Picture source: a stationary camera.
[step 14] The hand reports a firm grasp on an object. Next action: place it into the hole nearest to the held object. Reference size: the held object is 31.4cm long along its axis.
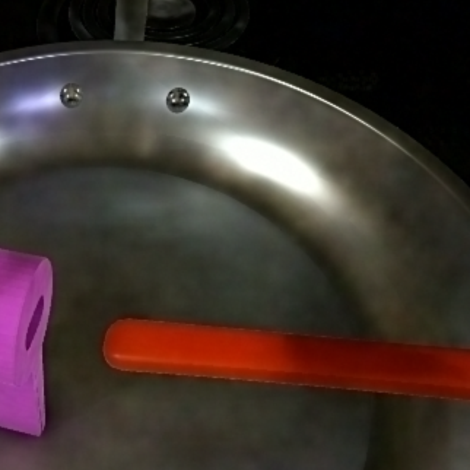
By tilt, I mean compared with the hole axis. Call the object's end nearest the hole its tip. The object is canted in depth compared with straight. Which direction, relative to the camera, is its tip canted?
Away from the camera

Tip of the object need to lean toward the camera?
Yes

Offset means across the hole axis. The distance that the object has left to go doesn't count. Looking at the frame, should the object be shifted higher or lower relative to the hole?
Higher

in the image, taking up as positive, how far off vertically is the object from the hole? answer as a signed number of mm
-1.3 mm

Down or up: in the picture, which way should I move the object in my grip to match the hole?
up

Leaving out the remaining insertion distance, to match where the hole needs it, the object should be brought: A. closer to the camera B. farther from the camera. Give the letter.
A

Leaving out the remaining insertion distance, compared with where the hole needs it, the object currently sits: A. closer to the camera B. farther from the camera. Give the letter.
B

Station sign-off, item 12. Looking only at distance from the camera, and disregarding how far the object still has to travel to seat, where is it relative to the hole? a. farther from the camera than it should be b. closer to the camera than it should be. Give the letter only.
a

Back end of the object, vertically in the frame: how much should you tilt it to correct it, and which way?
7°, down

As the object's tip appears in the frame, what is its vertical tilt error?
Tip tilted down

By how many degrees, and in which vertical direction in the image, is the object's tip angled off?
7° down
